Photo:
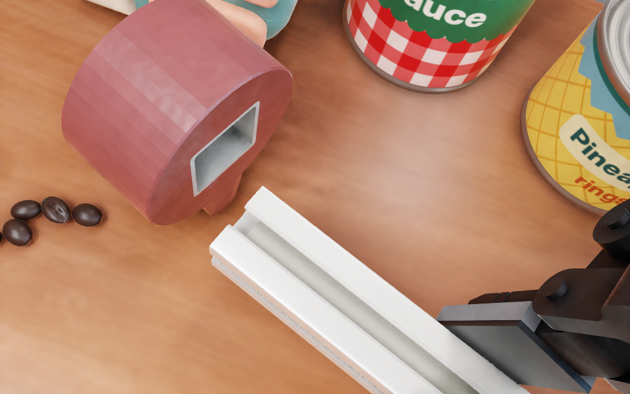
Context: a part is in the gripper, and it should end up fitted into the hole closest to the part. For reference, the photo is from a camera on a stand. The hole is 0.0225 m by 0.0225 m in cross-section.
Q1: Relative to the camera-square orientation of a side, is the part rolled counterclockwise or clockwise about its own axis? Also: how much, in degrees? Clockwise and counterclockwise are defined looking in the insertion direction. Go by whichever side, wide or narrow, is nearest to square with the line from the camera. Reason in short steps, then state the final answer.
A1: Across its leading end, its midline runs from (210, 256) to (261, 197)
Square to the camera, that would run from (211, 258) to (261, 195)
So it's rolled about 13° clockwise
Answer: clockwise, 13 degrees
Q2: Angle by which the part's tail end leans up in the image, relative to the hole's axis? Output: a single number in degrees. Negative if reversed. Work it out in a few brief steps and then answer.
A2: Leading end at (236, 226)
50 mm back along its center line: (386, 345)
If it were straight, that would be at (379, 356)
The difference has a component of 13.3 px up in the image
At about 3.94 px/mm, that's 13.3 / 3.94 = 3.4 mm
Its tail end leans asin(3.4 / 50) = 4° that way, so its leading end points down in the image
Answer: 4
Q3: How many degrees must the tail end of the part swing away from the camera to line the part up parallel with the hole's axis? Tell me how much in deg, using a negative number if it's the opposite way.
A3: -2
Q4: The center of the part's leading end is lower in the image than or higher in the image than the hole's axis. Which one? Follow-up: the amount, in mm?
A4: lower, 13.3 mm
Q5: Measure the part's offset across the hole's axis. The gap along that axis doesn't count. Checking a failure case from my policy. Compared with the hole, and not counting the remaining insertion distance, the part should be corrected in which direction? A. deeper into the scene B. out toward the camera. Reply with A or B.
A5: A
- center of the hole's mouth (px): (225, 150)
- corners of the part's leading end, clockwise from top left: (263, 184), (260, 209), (211, 265), (208, 246)
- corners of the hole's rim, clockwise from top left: (194, 158), (256, 104), (252, 144), (197, 193)
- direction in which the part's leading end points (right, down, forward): [-0.79, -0.61, 0.11]
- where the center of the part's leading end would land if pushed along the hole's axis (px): (191, 185)
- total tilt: 5 degrees
